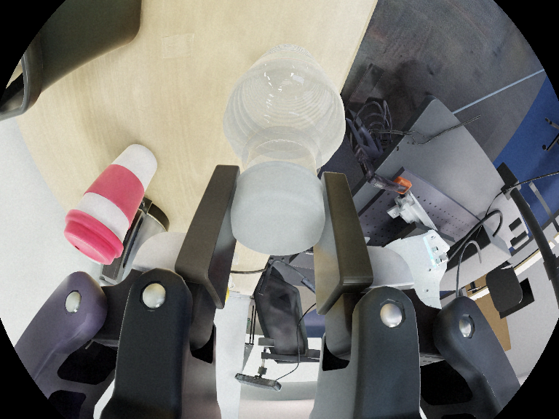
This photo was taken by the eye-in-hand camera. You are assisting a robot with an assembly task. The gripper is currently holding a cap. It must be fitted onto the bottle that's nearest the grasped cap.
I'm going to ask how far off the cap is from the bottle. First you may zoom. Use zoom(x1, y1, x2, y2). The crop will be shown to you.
zoom(210, 90, 390, 270)
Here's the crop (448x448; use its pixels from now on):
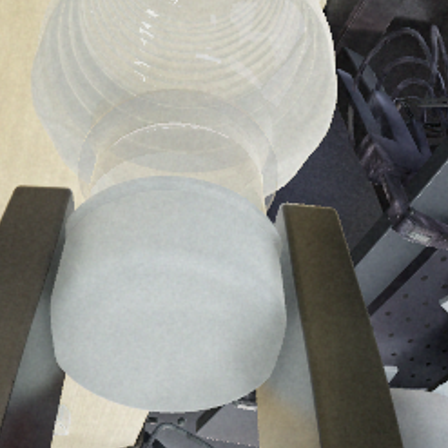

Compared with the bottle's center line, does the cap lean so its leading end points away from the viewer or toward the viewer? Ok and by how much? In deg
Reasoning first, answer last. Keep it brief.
If it were straight, the cap would be seen about 47° from end-on
It's seen about 43° from end-on
Its tail end leans 47 - 43 = 4° toward the viewer, so its leading end points away from the viewer
Answer: Away, 4 deg
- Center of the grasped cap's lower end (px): (169, 274)
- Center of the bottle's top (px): (176, 196)
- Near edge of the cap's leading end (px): (176, 174)
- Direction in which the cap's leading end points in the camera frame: [0.04, -0.71, 0.70]
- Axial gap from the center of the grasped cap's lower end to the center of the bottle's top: 15.6 mm
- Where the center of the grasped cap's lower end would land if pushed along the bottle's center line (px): (175, 196)
